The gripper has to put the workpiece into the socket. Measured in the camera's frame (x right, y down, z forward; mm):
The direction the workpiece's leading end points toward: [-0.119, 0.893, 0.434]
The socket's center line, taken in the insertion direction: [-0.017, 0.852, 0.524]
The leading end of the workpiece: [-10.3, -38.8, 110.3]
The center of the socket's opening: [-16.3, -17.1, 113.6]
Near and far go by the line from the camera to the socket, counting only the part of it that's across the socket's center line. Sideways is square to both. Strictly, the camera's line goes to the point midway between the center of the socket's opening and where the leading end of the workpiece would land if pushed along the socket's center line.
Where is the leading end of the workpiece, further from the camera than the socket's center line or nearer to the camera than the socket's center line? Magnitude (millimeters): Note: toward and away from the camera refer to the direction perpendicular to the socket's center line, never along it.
8 mm further
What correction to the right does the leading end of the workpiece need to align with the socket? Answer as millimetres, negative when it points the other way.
-7
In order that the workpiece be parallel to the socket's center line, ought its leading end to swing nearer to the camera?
no
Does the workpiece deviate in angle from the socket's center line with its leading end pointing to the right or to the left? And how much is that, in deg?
6.4° left
